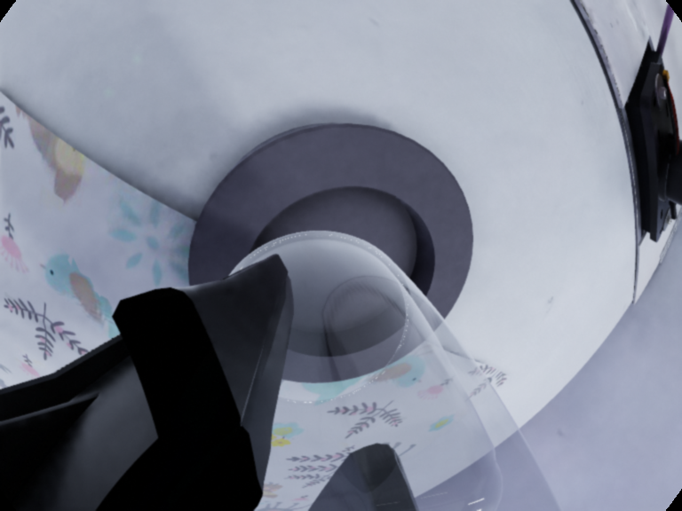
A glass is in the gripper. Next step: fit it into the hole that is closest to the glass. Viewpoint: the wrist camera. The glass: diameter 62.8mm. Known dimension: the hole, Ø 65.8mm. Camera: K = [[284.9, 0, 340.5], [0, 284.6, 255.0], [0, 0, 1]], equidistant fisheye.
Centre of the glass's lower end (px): (316, 331)
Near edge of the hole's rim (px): (318, 191)
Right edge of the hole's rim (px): (434, 254)
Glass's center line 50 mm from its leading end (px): (357, 473)
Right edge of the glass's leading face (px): (409, 296)
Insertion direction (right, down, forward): [-0.23, -0.45, 0.86]
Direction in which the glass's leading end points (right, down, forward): [-0.21, -0.26, 0.94]
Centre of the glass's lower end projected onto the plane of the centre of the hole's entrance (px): (311, 311)

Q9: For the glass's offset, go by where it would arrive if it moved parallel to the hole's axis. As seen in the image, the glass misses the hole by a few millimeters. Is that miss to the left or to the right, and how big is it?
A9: To the left, 13.5 mm

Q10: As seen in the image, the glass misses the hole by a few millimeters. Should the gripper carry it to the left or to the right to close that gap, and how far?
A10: To the right, 13.5 mm

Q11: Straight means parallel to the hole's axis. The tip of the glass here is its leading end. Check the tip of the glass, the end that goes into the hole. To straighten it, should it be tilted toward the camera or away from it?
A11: Toward the camera

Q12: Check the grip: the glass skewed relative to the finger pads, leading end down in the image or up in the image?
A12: Up

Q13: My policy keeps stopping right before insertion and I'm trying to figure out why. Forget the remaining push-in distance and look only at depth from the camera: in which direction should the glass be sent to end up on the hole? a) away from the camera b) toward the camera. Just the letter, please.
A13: b
